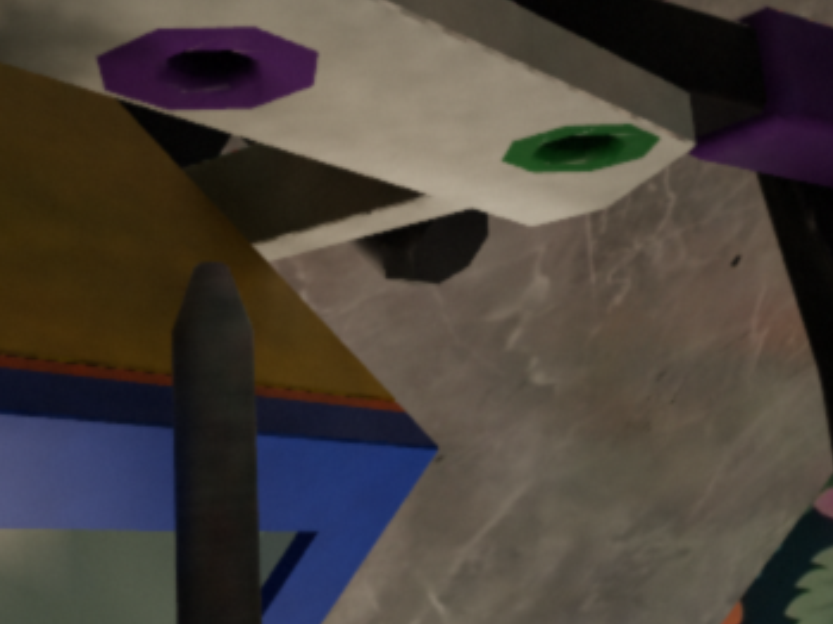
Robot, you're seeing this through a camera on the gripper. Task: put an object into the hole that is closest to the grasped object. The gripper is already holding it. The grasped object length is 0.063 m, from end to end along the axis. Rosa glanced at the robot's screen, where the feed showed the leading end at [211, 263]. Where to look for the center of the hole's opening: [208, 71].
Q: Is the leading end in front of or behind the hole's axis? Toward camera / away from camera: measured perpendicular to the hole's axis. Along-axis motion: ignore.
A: In front
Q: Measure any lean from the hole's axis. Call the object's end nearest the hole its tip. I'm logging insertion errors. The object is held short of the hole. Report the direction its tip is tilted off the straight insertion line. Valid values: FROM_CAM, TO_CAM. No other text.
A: TO_CAM
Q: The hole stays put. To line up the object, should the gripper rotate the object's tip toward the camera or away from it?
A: Rotate the tip 8° away from the camera.
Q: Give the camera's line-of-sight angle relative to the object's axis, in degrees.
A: 84
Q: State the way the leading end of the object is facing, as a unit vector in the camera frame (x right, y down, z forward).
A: [-0.03, -0.98, 0.17]
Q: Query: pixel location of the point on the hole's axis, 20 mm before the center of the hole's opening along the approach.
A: [213, 321]
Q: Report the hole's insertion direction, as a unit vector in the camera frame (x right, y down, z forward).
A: [-0.03, -0.95, 0.30]
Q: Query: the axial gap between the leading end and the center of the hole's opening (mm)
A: 16.0
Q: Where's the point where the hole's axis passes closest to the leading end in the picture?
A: [212, 268]
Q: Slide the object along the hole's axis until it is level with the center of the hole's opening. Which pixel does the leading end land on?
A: [207, 63]
